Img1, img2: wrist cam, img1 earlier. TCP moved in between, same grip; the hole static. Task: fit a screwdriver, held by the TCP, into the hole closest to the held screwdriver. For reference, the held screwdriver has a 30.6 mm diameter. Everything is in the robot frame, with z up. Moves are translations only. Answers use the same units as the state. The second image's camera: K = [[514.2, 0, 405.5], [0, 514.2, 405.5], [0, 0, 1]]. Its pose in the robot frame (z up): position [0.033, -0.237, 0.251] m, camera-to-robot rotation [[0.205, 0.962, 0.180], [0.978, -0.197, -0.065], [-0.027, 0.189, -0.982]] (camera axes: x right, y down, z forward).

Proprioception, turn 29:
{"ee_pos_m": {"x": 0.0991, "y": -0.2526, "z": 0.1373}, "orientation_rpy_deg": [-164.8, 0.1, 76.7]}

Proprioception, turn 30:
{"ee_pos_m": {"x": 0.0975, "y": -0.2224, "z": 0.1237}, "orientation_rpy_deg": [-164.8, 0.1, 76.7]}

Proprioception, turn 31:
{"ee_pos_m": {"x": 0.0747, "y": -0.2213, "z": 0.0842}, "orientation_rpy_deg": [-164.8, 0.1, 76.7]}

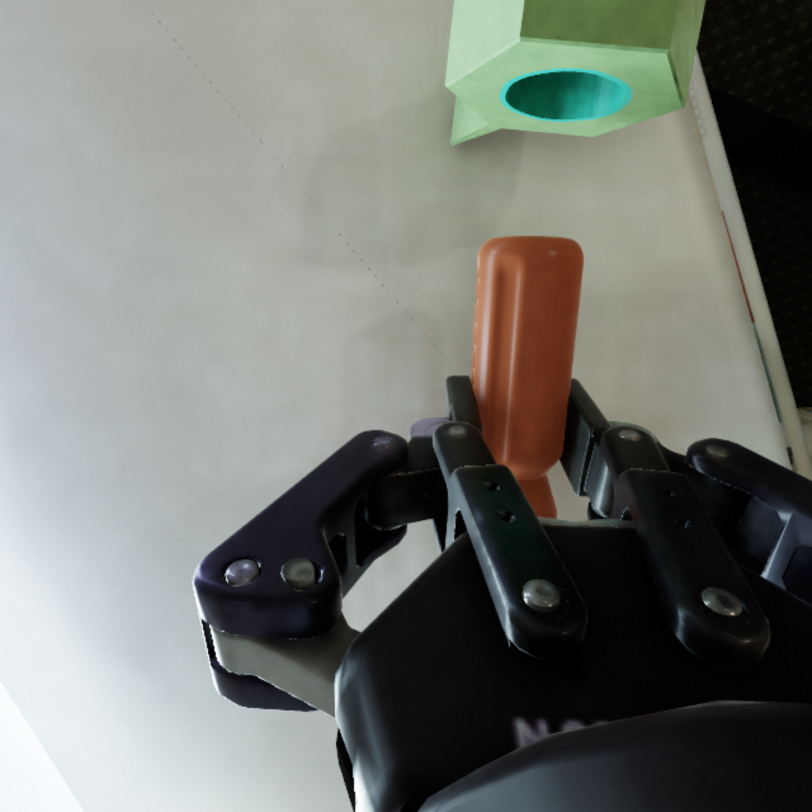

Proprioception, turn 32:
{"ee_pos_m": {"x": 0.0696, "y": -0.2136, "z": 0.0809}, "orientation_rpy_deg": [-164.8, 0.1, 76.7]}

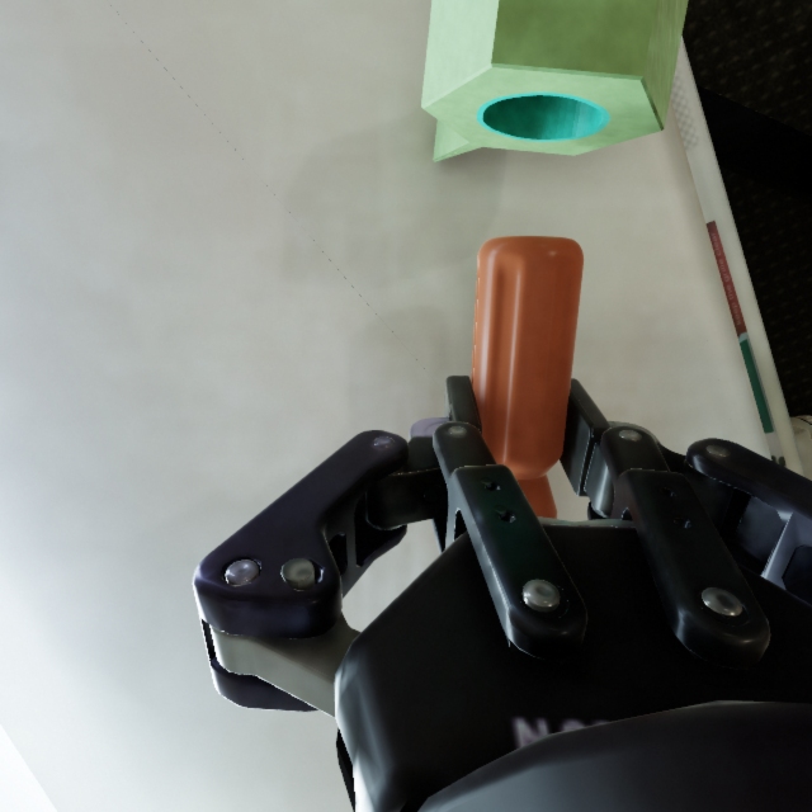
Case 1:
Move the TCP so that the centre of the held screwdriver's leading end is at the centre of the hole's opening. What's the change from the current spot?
{"x": -0.0296, "y": 0.0067, "z": 0.0045}

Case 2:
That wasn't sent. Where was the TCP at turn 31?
{"x": 0.0747, "y": -0.2213, "z": 0.0842}

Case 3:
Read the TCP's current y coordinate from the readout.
-0.2136 m

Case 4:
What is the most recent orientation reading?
[-164.8, 0.1, 76.7]
